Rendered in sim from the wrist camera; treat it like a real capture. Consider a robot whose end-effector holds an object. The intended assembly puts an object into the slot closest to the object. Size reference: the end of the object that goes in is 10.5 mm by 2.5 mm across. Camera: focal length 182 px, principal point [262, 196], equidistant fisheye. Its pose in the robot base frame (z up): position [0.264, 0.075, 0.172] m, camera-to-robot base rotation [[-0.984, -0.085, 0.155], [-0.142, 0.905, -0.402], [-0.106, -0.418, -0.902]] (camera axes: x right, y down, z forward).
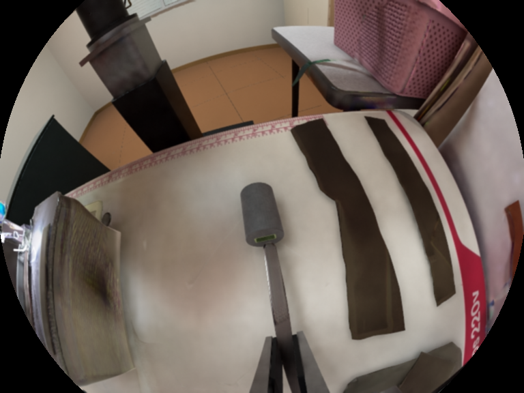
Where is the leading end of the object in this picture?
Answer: [268, 242]
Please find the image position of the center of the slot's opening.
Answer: [265, 238]
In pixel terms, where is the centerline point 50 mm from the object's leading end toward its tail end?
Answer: [280, 306]
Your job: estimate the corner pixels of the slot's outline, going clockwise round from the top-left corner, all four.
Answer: [255, 238], [274, 234], [275, 238], [256, 242]
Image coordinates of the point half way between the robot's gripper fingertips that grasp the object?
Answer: [287, 348]
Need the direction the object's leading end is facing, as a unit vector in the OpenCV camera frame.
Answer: [-0.14, -0.76, 0.64]
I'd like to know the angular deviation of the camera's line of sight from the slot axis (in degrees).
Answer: 64 degrees
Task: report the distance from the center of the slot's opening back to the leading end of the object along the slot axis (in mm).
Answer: 3 mm
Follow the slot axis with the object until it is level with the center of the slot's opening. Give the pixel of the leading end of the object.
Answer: [267, 239]
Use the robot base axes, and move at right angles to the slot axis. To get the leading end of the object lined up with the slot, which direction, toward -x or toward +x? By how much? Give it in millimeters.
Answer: +x, 2 mm
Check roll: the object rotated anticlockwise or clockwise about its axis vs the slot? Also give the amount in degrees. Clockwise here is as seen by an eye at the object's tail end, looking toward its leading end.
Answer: Unclear from this view: somewhere between 36 degrees clockwise and 1 degree clockwise. I'd look again from closer, or from another side.
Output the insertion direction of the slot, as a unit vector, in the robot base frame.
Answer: [0.32, -0.92, -0.24]
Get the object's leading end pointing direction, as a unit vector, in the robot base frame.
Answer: [0.31, -0.92, -0.24]
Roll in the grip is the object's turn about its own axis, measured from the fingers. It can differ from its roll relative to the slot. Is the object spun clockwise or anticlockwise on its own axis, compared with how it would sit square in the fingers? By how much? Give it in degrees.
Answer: Hard to tell from this view: probably between 23 degrees clockwise and 12 degrees anticlockwise. I'd look again from closer, or from another side.
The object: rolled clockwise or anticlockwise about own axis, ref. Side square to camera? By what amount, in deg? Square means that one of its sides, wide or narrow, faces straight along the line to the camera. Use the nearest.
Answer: Hard to tell from this view: probably between 26 degrees clockwise and 9 degrees anticlockwise. A closer look or another angle would help.
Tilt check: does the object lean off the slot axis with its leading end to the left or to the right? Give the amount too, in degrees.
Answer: right, 1 degree
